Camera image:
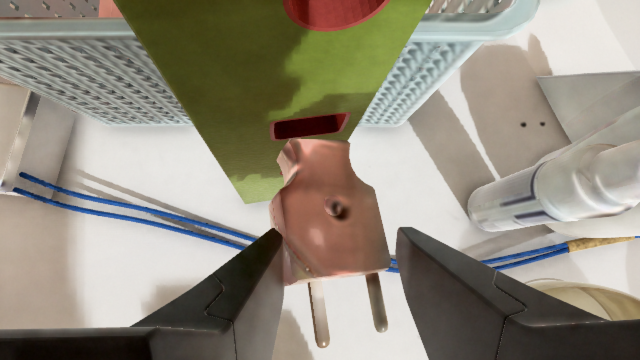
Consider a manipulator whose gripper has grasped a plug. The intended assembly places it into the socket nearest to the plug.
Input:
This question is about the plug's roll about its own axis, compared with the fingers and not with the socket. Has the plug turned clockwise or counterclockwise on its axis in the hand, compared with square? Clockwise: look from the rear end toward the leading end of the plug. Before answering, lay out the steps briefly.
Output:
Across its leading end, its midline runs from [280, 147] to [341, 148]
Square in the fingers, that would run from [279, 152] to [344, 143]
So it's rolled about 19° clockwise
So: Clockwise
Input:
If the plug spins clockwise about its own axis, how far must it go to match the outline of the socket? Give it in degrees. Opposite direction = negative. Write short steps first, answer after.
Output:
Across its leading end, its midline runs from [280, 147] to [341, 148]
Matched to the socket, that would run from [279, 151] to [344, 144]
So it's rolled about 16° clockwise
So: -16
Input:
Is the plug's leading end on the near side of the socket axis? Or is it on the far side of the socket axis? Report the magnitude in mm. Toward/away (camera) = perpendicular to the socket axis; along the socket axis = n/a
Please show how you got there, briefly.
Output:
Leading end at [312, 147], socket at [309, 127]
Gap along the axis ≈ 7.4 mm
Pushed straight in, it lands at [308, 127]
Its miss has a component of 0.4 px to the near side
Scale that way ≈ 1.01 px/mm
Offset = 0.4 / 1.01 = 0.4 mm
So: 0.4 mm to the near side
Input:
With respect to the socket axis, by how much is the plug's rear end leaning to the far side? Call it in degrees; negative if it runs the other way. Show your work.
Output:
If it were straight, the plug would be seen about 74° from end-on
It's seen about 64° from end-on
Its rear end leans 74 - 64 = 10° to the near side, so its leading end points to the far side
So: -10
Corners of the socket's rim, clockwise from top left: [273, 122], [347, 113], [338, 131], [274, 140]
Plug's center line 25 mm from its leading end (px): [324, 220]
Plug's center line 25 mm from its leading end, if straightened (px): [325, 222]
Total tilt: 10°
